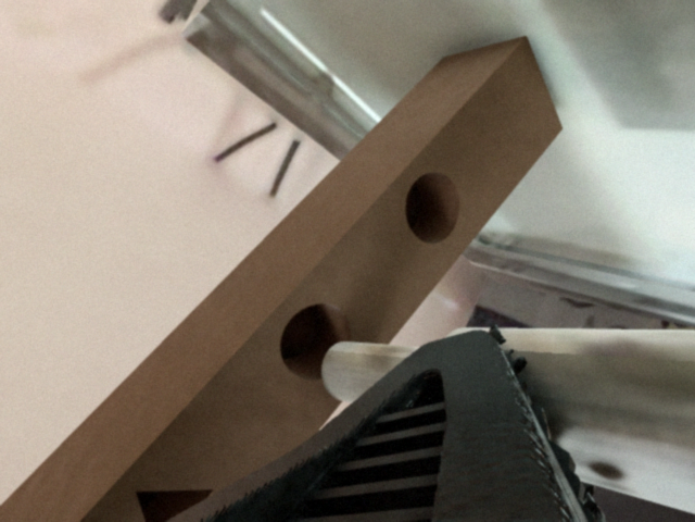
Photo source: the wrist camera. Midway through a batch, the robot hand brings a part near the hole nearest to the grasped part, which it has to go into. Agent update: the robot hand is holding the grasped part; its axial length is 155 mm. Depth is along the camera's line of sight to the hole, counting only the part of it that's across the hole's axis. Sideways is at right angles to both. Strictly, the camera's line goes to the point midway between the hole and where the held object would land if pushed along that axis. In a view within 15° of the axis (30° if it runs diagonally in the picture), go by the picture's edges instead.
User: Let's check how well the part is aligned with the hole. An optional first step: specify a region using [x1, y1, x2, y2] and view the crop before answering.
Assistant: [220, 250, 440, 470]
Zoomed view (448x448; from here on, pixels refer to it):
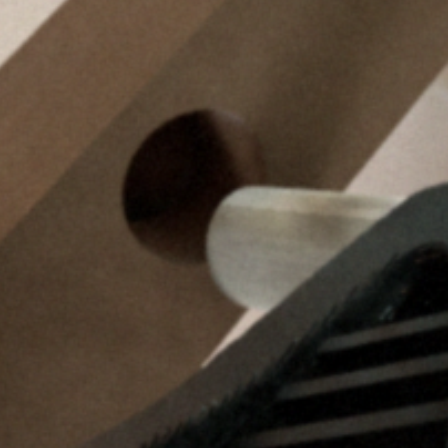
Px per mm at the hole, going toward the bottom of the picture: 7.4
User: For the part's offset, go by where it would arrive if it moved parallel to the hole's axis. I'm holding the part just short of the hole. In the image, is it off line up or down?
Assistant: down
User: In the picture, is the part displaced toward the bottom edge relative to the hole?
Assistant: Yes
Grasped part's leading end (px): x=254, y=247
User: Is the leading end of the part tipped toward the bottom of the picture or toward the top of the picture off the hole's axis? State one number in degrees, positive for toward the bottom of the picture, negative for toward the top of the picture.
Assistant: 13.9
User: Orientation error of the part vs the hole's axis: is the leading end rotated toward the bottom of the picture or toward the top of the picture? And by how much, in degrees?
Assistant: 13.9 degrees down
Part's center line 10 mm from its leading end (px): x=300, y=253
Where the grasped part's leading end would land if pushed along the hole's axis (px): x=232, y=233
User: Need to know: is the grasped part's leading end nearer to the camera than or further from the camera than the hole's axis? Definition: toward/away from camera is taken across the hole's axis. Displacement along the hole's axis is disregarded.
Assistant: Further
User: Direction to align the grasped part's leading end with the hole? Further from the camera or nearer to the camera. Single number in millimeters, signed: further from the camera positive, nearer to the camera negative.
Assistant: -9.2
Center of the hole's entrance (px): x=197, y=188
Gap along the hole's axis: 5.7 mm
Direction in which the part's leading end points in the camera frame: [-0.59, 0.10, 0.80]
